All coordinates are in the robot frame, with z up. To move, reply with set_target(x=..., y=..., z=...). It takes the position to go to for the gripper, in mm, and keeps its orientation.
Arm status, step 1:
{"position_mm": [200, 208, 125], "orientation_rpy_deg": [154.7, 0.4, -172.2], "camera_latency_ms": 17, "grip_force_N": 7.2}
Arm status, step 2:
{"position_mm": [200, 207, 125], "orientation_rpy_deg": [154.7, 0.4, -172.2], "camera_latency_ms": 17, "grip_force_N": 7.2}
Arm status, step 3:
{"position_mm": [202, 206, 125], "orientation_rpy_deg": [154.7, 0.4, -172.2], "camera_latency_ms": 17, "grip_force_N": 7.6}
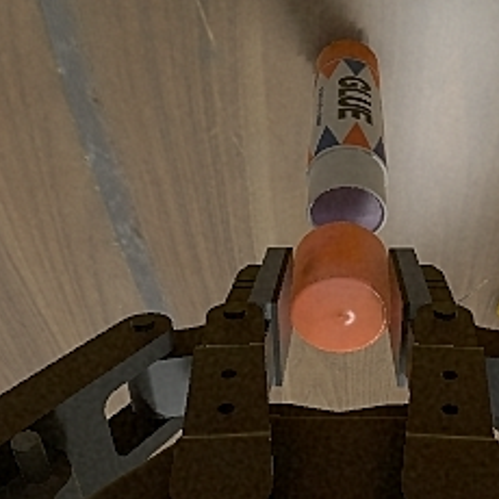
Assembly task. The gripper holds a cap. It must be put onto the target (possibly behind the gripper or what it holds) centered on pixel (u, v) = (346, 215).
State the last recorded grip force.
7.6 N
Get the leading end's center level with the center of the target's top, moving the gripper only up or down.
set_target(x=202, y=206, z=108)
